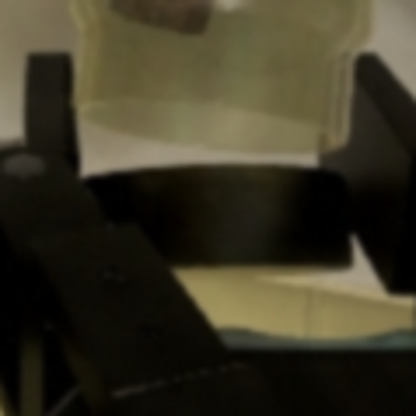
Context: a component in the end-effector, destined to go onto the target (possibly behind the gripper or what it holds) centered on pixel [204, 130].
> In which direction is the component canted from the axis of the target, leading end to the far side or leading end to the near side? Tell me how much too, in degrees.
far side, 1 degree
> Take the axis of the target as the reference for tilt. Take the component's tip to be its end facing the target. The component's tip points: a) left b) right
a
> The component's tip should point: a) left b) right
b
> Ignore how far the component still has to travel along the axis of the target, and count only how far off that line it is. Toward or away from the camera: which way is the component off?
Away from the camera
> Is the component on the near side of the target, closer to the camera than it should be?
No
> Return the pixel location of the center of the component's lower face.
[201, 182]
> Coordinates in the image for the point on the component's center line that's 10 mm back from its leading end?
[204, 247]
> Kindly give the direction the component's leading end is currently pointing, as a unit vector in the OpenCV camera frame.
[-0.01, -0.97, 0.22]
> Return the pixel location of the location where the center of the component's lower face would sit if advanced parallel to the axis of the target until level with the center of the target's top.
[205, 149]
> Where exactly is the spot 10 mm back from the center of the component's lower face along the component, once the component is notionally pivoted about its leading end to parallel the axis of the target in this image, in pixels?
[193, 246]
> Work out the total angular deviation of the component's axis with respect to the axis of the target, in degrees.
10 degrees
